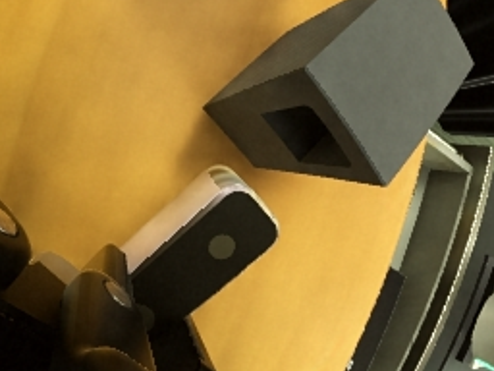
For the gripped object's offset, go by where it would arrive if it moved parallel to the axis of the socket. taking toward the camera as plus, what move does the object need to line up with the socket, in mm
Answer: -2.3 mm

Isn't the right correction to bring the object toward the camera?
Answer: No

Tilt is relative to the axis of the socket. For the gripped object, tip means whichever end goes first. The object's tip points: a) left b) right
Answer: b

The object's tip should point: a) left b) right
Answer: a

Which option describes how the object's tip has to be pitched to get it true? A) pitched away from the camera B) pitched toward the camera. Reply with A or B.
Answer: A
